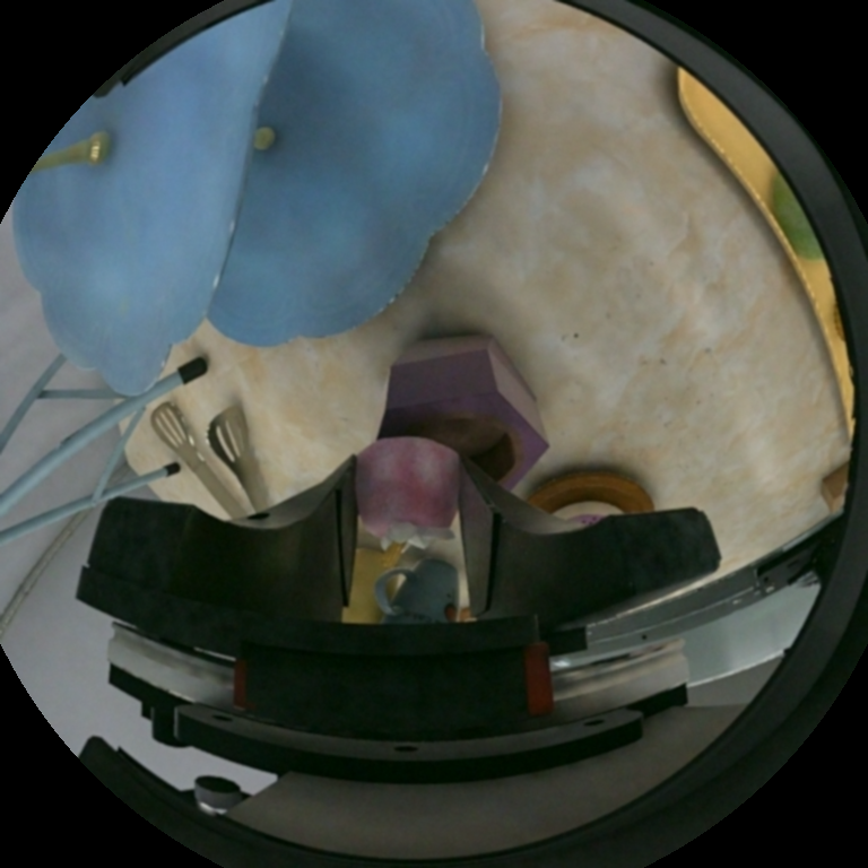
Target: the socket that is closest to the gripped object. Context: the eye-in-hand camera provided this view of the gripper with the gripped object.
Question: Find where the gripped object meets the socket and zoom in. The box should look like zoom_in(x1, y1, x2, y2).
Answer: zoom_in(200, 310, 540, 650)
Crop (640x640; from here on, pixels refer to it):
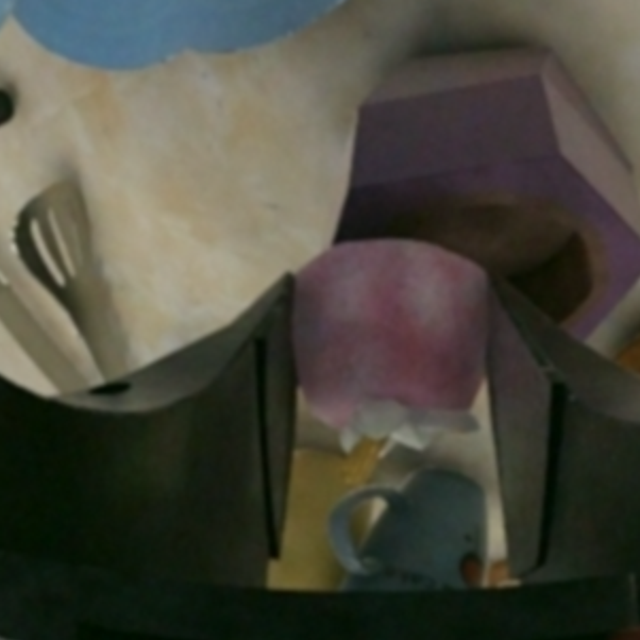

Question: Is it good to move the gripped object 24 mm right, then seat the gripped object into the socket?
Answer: Not yet. Tilt the gripped object's rear end 5.9° toward the camera, pivoting on its leading end. Then make that move, and guide it straight in.

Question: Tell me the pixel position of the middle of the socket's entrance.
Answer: (482, 286)

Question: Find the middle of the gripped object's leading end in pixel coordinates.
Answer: (391, 297)

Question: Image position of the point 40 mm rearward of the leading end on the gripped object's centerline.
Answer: (388, 447)

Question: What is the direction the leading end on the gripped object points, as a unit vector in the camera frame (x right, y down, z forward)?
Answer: [-0.02, -0.80, 0.59]

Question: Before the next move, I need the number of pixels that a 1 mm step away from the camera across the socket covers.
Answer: 2.3

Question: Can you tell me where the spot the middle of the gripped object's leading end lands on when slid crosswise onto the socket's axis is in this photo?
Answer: (483, 297)

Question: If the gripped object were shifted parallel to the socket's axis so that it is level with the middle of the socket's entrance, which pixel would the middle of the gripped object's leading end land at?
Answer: (391, 285)

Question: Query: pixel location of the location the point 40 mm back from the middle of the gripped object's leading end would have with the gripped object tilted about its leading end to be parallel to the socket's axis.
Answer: (386, 441)
